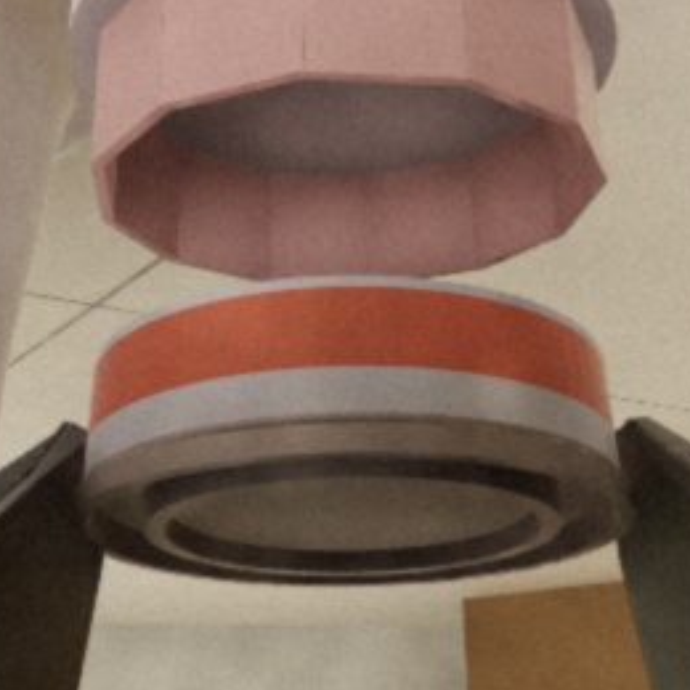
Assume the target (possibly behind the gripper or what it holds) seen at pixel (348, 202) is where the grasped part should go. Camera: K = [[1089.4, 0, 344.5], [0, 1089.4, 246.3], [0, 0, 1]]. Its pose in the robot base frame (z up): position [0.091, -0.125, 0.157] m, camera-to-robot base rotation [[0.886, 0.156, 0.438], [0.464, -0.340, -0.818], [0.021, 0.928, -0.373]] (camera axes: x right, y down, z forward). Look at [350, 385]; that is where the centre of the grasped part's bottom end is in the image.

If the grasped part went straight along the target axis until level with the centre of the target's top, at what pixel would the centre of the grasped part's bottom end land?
[348, 272]
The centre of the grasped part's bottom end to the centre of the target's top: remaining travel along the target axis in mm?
16 mm
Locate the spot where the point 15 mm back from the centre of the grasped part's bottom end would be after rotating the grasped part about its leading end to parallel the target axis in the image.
[353, 497]
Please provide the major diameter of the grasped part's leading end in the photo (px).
510
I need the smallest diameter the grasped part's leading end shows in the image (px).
184
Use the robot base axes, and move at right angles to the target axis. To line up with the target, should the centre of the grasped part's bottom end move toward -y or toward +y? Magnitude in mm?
21 mm +y
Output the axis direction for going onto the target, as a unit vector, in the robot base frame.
[0.00, 0.00, -1.00]
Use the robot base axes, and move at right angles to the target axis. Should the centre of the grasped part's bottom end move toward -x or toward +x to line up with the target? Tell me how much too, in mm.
11 mm -x
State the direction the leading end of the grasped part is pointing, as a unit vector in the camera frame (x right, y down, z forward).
[-0.02, -0.88, 0.47]
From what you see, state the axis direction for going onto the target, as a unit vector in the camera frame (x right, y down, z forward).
[-0.02, -0.93, 0.37]
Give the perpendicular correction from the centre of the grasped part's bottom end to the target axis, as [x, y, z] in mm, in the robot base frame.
[-11.2, 21.1, 0.0]
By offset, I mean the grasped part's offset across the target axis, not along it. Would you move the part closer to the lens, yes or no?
Yes
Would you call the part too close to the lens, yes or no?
No
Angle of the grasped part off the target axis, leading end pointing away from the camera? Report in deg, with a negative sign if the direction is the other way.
6
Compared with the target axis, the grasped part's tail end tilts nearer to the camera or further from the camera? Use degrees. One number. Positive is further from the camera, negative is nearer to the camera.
-6
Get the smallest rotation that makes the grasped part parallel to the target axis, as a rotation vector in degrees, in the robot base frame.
[5, 3, 0]
